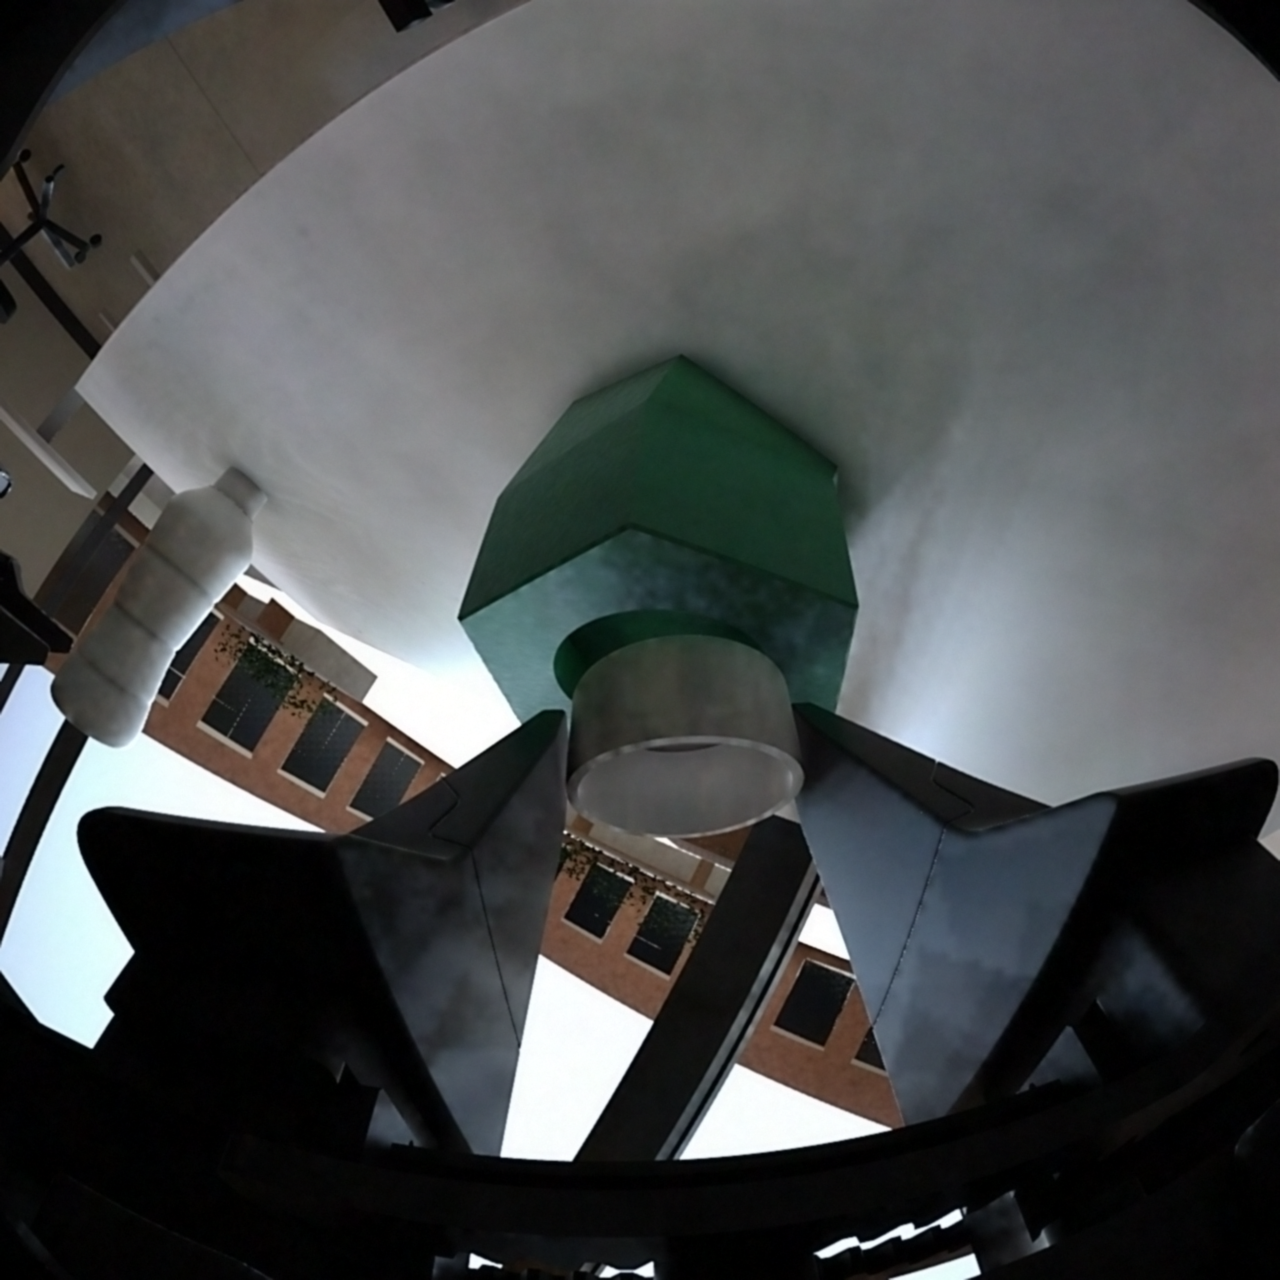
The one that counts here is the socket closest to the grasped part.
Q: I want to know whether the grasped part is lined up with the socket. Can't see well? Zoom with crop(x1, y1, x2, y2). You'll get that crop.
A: crop(410, 420, 920, 930)
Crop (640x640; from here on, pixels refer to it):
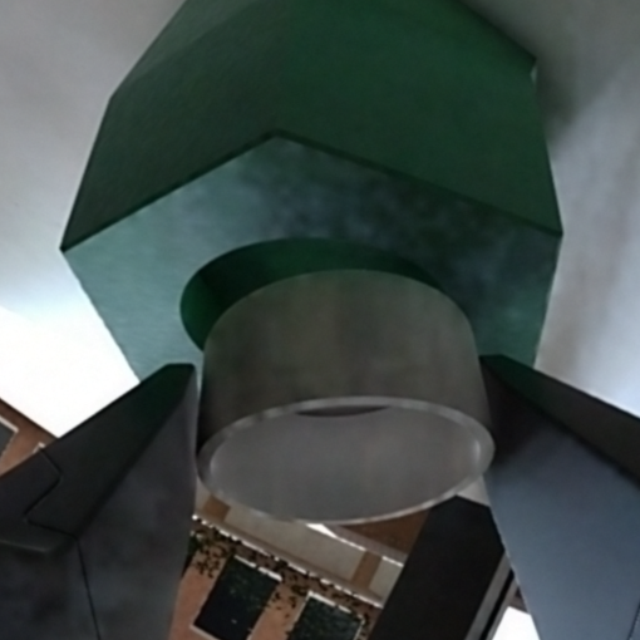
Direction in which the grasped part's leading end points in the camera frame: [-0.01, -0.78, 0.62]
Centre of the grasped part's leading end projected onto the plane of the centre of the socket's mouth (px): [340, 324]
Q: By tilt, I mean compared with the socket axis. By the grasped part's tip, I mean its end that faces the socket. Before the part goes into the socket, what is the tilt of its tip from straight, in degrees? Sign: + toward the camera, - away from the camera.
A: -2°
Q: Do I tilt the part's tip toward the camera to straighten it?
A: Yes.
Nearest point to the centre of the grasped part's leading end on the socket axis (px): [315, 349]
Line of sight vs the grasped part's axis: 57°
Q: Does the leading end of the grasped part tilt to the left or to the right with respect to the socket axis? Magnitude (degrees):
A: 5° left
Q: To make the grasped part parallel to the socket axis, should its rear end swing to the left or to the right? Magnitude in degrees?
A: 5° left
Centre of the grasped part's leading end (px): [339, 347]
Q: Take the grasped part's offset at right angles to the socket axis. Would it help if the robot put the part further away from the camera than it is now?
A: Yes
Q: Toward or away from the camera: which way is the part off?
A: Toward the camera
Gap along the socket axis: 3.9 mm
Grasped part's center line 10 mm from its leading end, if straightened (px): [335, 410]
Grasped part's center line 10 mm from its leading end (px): [342, 408]
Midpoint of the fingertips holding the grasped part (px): [322, 395]
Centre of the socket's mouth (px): [316, 326]
